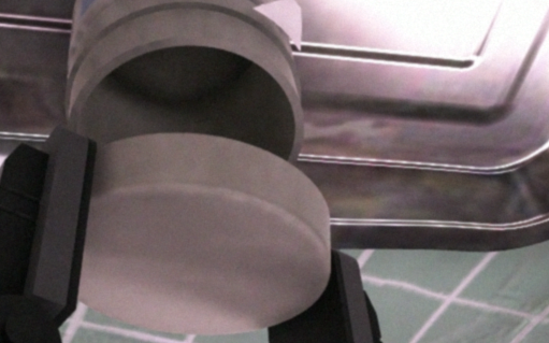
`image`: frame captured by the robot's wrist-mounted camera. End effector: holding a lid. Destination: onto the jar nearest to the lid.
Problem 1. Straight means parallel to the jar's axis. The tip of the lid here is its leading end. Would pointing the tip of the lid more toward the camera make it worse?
Yes

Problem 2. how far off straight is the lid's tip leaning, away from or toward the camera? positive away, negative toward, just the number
-12°

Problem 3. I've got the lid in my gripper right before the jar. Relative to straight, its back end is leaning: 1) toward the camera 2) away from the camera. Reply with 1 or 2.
2

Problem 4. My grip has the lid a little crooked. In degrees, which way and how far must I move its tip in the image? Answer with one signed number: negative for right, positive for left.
9°

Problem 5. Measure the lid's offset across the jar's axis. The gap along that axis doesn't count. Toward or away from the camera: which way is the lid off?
Away from the camera

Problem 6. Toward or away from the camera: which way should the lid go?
Toward the camera
